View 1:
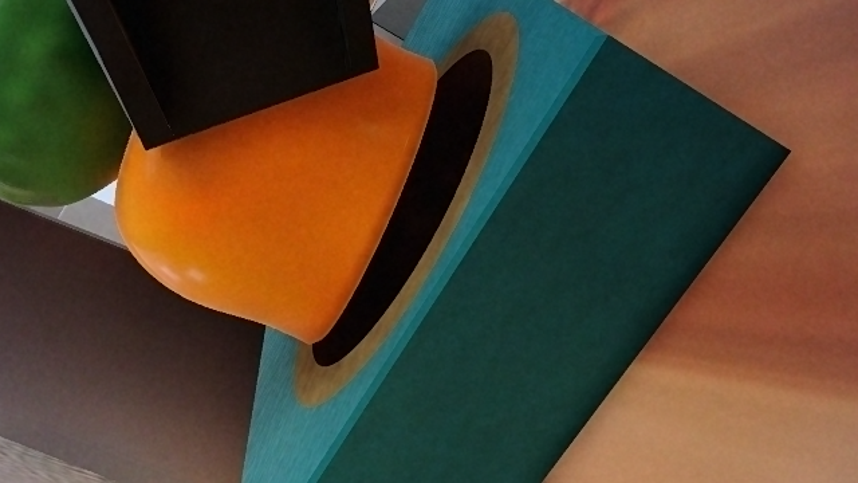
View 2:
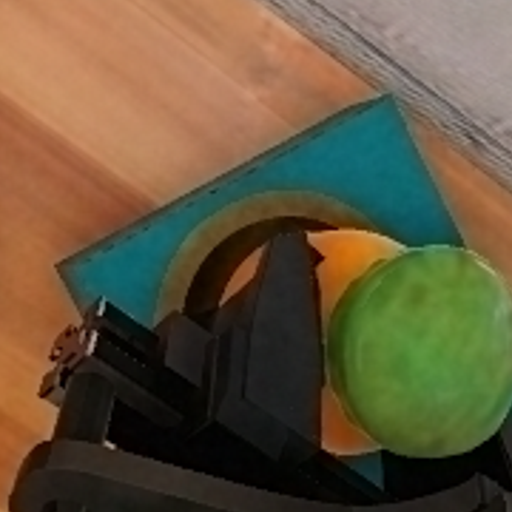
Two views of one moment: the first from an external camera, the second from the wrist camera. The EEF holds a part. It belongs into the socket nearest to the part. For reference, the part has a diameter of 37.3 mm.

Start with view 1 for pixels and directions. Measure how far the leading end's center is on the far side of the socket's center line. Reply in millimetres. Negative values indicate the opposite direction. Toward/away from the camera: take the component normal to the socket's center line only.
2.1
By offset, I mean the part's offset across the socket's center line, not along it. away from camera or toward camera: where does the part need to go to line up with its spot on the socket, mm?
toward camera, 2.1 mm
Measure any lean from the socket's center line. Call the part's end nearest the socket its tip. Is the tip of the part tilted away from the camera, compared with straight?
No
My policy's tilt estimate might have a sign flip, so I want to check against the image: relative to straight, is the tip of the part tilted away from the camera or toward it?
The tip is tilted toward the camera.
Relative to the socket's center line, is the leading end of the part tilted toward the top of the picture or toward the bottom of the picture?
up
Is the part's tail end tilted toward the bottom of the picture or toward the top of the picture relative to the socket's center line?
down
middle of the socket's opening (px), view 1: [395, 205]
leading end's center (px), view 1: [373, 203]
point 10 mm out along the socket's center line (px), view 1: [320, 165]
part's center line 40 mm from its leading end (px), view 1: [46, 61]
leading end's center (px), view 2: [306, 334]
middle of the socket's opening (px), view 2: [290, 330]
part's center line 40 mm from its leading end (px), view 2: [433, 352]
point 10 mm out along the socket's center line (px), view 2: [311, 333]
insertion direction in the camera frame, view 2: [-0.35, 0.10, 0.93]
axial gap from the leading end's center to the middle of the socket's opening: 2.0 mm
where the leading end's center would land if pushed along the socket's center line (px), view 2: [302, 333]
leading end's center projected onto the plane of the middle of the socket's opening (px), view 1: [387, 211]
